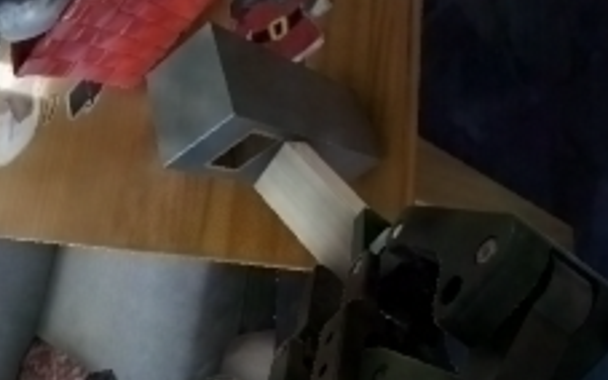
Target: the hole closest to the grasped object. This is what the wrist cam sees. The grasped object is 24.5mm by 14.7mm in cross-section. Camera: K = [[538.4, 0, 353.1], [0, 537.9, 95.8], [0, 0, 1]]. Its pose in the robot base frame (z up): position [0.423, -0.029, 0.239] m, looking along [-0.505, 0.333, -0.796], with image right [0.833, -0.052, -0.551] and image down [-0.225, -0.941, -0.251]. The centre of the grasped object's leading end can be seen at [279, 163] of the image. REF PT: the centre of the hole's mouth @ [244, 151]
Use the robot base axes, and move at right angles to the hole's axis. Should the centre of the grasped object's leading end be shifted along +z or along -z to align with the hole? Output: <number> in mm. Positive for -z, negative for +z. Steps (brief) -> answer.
Move right ≈ -12.5 mm, along [0.75, 0.26, -0.61]
Move farther from the camera ≈ -7.3 mm, along [-0.57, -0.20, -0.80]
z: -12.5 × -0.61 + -7.3 × -0.8 = 13.5 mm
Answer: -13.5
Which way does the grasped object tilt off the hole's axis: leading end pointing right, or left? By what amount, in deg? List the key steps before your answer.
Leading end at [279, 163]
30 mm back along its center line: [326, 213]
If it were straight, that would be at [299, 230]
The difference has a component of 30.0 px right
At about 2.57 px/mm, that's 30.0 / 2.57 = 11.7 mm
Its rear end leans asin(11.7 / 30) = 23° that way, so its leading end points left
Answer: left, 23 degrees
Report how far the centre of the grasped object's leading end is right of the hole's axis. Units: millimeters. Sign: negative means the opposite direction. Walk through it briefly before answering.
Leading end at [279, 163], hole at [244, 151]
Gap along the axis ≈ 6.2 mm
Pushed straight in, it lands at [275, 150]
Its miss has a component of 30.7 px right
Scale that way ≈ 2.45 px/mm
Offset = 30.7 / 2.45 = 12.5 mm
Answer: 12.5
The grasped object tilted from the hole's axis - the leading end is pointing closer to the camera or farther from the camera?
farther
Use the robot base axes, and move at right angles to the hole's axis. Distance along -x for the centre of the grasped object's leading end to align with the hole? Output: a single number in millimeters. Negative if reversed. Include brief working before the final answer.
Move right ≈ -12.5 mm, along [0.75, 0.26, -0.61]
Move farther from the camera ≈ -7.3 mm, along [-0.57, -0.20, -0.80]
x: -12.5 × 0.75 + -7.3 × -0.57 = -5.2 mm
Answer: 5.2
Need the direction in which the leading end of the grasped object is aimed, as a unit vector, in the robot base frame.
[-0.64, 0.75, 0.17]
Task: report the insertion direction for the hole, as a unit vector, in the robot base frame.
[-0.33, 0.94, 0.00]
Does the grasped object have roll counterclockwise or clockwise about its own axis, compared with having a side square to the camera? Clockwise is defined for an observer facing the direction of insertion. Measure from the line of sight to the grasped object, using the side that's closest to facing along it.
counterclockwise
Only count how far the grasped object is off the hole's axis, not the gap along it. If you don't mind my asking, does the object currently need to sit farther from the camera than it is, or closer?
closer
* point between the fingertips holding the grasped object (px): [359, 256]
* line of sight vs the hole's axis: 63 degrees
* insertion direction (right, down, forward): [-0.33, -0.81, 0.48]
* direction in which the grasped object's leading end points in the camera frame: [-0.67, -0.60, 0.43]
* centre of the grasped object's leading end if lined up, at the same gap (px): [247, 165]
